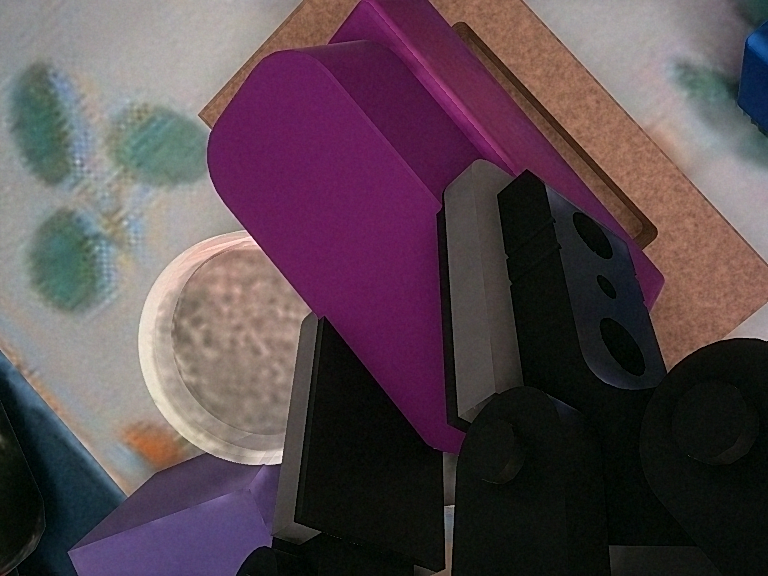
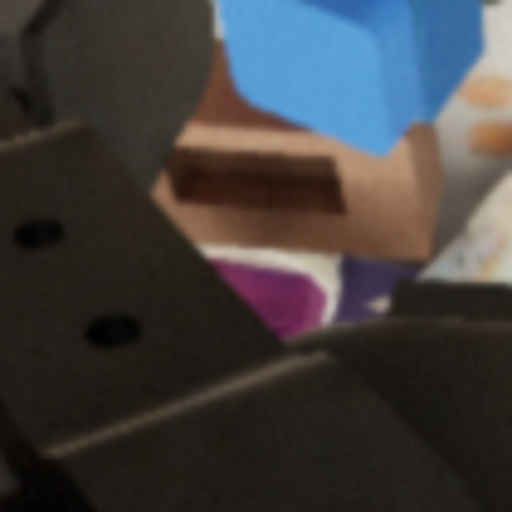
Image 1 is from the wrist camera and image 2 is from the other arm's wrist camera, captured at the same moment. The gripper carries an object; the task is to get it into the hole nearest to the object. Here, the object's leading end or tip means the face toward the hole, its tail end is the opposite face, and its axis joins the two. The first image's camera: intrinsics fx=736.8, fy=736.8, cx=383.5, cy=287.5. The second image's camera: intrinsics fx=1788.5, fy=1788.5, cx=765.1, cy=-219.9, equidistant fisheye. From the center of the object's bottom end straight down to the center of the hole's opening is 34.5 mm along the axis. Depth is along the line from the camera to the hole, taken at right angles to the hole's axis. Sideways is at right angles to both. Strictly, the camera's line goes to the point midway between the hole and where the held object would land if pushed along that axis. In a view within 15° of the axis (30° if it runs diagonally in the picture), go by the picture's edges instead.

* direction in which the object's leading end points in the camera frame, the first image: [0.48, -0.34, 0.81]

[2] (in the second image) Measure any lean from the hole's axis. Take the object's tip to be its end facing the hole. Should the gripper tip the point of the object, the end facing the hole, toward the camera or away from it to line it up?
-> Away from it
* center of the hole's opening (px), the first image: [505, 177]
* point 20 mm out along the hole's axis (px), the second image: [241, 225]
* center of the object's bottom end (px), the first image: [478, 193]
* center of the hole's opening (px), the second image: [252, 180]
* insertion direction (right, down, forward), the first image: [0.14, -0.15, 0.98]

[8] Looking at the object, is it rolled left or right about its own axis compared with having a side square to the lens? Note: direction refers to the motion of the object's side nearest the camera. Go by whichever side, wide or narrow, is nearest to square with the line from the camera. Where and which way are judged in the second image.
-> left
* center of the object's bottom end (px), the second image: [230, 269]

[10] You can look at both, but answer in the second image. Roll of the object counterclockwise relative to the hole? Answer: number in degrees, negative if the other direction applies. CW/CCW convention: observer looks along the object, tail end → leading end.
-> -1.8

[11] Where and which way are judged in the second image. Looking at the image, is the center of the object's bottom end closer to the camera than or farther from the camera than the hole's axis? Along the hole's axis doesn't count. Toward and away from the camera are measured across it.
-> farther

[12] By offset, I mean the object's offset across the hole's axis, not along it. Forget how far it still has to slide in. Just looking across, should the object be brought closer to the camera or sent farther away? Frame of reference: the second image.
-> closer
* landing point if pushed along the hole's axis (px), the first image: [481, 189]
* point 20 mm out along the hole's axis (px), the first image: [507, 178]
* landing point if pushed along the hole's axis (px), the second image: [250, 190]

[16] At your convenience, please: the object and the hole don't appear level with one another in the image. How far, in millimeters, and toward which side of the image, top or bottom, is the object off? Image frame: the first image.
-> Toward the bottom, 2.6 mm

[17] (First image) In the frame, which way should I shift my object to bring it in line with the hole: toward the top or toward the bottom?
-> top
